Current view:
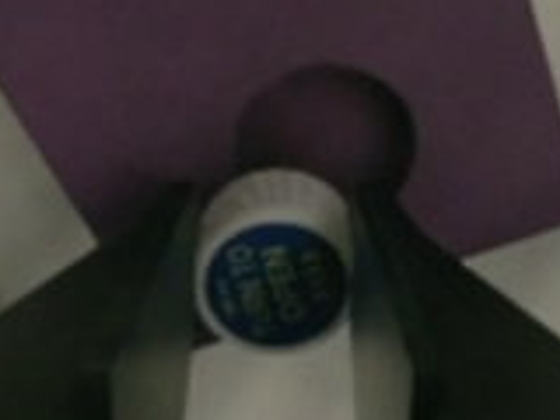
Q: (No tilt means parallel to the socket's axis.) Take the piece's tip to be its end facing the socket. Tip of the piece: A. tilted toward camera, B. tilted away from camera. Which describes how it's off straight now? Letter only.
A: B

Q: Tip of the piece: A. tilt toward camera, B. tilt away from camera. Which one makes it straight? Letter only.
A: A

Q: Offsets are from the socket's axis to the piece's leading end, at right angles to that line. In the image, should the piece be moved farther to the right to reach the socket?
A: Yes

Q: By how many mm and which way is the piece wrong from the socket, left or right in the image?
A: 9 mm left

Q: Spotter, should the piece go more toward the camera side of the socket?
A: Yes
